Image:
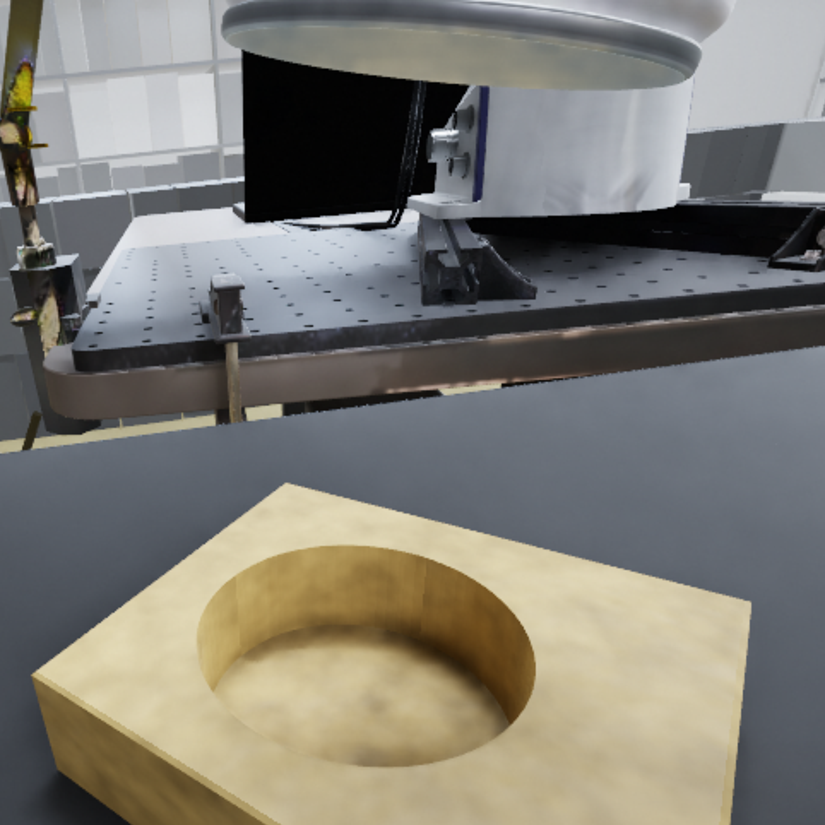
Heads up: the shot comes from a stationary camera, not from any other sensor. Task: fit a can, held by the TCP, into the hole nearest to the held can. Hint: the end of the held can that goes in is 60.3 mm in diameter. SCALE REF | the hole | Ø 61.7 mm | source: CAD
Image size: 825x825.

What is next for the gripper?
Tilt the can's top 11° to the left, pivoting on its bottom. Move the can 7.9 mm to the left and 7.9 mm nearer to the camera. Then guide it straight in.
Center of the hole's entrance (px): (355, 631)
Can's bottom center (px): (437, 64)
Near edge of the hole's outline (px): (342, 764)
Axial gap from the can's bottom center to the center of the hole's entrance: 91.4 mm
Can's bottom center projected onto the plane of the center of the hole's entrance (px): (398, 610)
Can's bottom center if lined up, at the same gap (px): (373, 67)
